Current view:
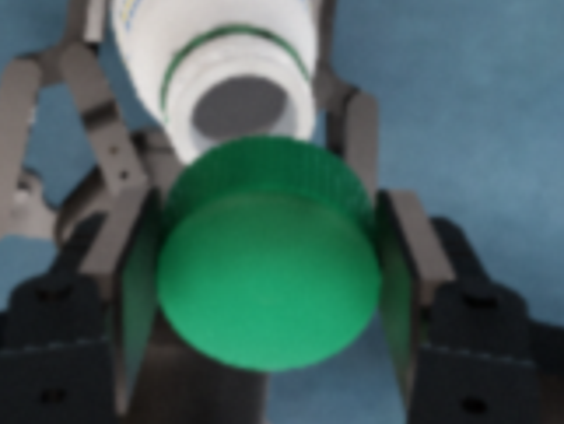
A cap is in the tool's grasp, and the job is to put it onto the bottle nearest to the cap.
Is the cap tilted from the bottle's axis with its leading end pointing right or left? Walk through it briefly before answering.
Leading end at (268,226)
10 mm back along its center line: (267,260)
If it were straight, that would be at (277,258)
The difference has a component of 9.3 px left
At about 5.38 px/mm, that's 9.3 / 5.38 = 1.7 mm
Its rear end leans asin(1.7 / 10) = 10° that way, so its leading end points right
So: Right
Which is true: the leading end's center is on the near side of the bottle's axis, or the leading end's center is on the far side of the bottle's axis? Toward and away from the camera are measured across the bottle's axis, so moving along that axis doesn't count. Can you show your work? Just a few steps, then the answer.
Leading end at (268,226), bottle at (244,125)
Gap along the axis ≈ 33.7 mm
Pushed straight on, it lands at (244,140)
Its miss has a component of 14.4 px to the far side
Scale that way ≈ 3.69 px/mm
Offset = 14.4 / 3.69 = 3.9 mm
So: Far side
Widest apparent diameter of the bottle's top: 145 px
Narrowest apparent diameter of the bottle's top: 126 px
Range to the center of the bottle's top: 18.9 cm
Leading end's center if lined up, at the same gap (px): (267,208)
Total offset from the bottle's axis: 4.0 mm
